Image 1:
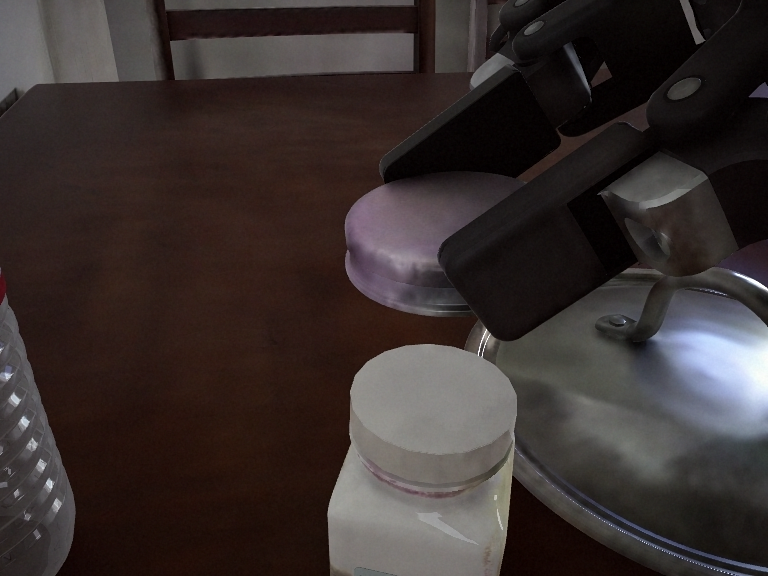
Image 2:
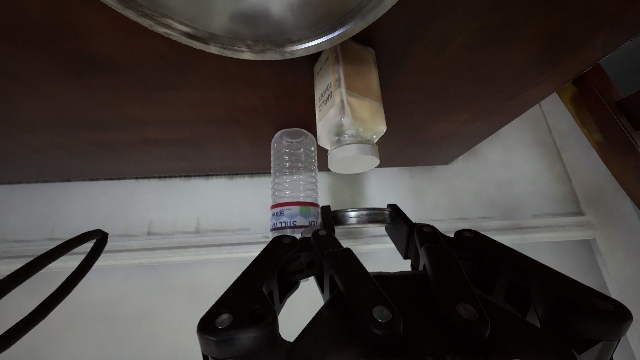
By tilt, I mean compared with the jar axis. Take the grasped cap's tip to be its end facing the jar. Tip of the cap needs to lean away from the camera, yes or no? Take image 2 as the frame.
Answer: Yes

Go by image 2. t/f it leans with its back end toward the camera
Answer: false

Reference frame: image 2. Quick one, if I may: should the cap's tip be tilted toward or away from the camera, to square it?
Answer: Away

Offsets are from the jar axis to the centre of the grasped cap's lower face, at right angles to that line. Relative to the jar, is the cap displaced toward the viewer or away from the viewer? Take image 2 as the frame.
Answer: Toward the viewer

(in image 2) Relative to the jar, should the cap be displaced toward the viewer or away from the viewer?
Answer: Away from the viewer

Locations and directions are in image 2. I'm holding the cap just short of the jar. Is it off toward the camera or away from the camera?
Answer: It's off toward the camera.

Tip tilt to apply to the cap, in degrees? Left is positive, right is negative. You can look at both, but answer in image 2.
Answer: +3°

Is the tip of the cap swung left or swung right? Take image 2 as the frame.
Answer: It's swung right.
